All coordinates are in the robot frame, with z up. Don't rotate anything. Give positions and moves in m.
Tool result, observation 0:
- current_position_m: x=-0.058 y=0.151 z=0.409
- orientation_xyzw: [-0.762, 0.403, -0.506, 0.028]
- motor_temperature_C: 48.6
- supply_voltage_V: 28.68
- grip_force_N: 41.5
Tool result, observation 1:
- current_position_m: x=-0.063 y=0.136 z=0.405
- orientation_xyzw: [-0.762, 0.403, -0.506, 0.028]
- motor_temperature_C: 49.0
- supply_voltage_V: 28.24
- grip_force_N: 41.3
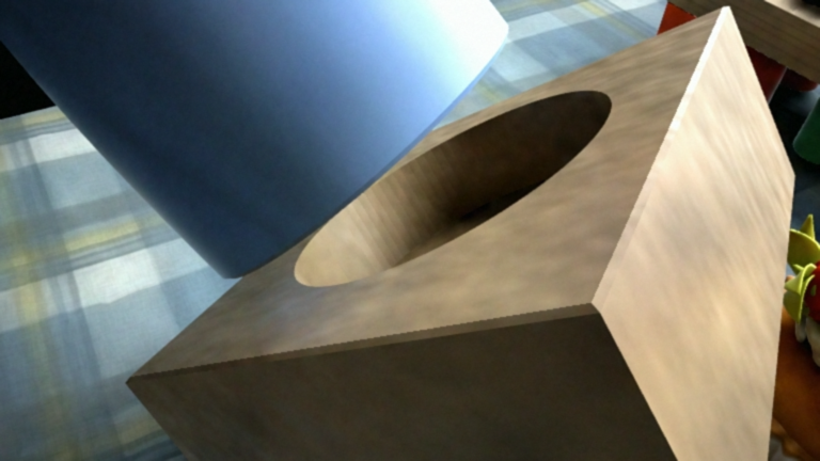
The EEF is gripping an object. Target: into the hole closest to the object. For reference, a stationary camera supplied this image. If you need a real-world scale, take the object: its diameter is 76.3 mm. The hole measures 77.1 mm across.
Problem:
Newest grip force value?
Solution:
41.3 N
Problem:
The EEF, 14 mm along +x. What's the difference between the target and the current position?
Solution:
x=0.014 y=0.000 z=0.000
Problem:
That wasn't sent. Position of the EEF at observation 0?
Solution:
x=-0.058 y=0.151 z=0.409
